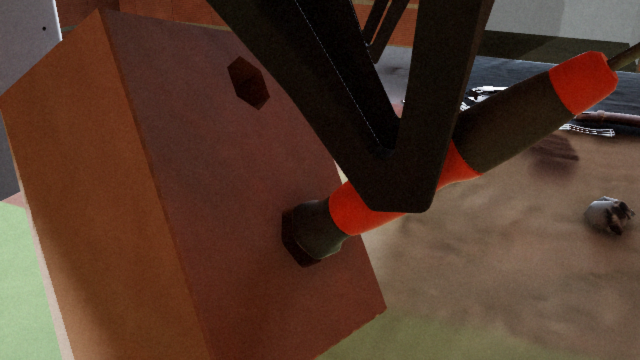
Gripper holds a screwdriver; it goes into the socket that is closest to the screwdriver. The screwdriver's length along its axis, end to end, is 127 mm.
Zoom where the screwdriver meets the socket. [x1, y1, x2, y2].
[210, 70, 490, 350]
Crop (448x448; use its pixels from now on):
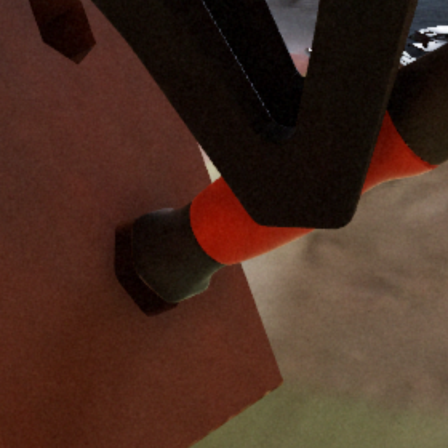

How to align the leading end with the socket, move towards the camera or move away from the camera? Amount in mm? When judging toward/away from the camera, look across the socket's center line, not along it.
towards, 0.2 mm

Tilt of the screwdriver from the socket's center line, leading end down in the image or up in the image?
down

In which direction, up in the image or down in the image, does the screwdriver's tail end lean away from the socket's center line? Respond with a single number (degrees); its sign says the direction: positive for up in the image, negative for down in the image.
7

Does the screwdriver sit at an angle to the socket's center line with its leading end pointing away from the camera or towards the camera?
away

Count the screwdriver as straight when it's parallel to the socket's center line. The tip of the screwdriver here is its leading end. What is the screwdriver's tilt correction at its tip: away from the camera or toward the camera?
The tip needs 4° toward the camera.
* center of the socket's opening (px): (148, 265)
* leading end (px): (156, 262)
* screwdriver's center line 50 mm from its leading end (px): (393, 130)
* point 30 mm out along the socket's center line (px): (292, 212)
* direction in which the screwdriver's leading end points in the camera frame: [-0.68, 0.43, 0.59]
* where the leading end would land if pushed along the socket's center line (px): (148, 265)
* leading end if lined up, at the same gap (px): (155, 262)
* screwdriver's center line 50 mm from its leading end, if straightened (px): (420, 165)
